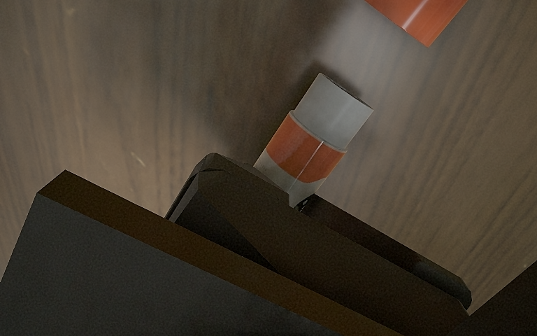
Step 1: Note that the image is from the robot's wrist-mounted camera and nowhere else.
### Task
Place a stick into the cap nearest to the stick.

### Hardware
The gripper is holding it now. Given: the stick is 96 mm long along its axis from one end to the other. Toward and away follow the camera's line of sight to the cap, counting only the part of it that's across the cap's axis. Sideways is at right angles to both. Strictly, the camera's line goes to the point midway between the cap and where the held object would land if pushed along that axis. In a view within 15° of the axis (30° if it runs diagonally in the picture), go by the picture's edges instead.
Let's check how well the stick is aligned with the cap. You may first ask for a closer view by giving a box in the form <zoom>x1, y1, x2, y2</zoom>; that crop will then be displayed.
<zoom>190, 0, 480, 290</zoom>
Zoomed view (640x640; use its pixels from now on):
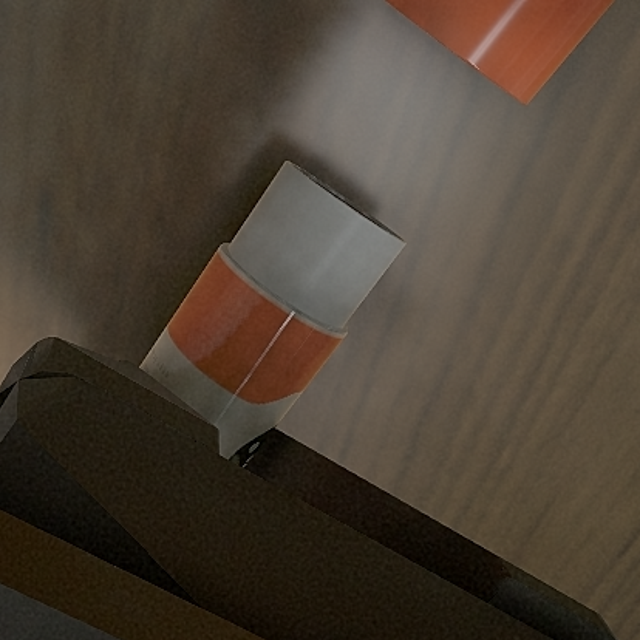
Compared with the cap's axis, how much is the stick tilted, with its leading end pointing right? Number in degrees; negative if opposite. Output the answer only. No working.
-3
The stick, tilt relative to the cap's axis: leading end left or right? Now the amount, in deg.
3° left
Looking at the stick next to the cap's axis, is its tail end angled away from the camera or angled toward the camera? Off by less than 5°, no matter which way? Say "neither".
toward
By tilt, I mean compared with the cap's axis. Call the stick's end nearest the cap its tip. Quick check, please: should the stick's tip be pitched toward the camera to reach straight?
Yes
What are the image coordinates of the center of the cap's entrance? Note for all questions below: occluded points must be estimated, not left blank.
(451, 49)
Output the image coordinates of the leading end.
(346, 201)
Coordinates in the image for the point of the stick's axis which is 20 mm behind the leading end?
(277, 298)
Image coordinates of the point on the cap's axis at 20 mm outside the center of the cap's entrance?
(363, 162)
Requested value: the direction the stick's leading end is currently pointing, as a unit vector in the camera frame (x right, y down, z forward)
[0.53, -0.78, -0.33]
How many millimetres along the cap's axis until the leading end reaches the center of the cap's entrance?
26.8 mm
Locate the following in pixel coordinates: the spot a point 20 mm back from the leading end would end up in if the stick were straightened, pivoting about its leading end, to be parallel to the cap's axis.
(275, 290)
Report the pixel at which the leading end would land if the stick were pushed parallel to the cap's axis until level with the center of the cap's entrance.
(460, 56)
